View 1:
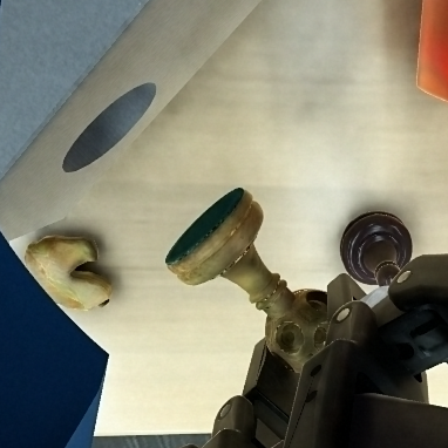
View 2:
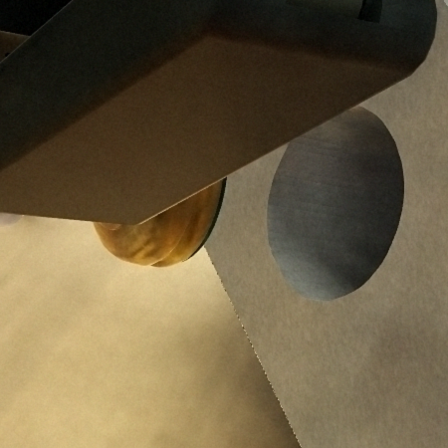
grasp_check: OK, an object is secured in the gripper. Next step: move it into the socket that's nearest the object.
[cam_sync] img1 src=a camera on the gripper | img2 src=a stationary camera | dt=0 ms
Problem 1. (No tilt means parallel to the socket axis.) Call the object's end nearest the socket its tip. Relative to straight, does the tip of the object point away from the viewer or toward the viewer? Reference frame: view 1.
toward
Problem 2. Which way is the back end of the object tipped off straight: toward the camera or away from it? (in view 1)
The back end is tipped away from the camera.
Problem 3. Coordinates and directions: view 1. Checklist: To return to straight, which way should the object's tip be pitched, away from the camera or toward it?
The tip should be pitched 11° away from the camera.
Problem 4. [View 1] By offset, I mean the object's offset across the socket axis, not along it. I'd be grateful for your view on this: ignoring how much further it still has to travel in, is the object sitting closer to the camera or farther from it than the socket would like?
closer
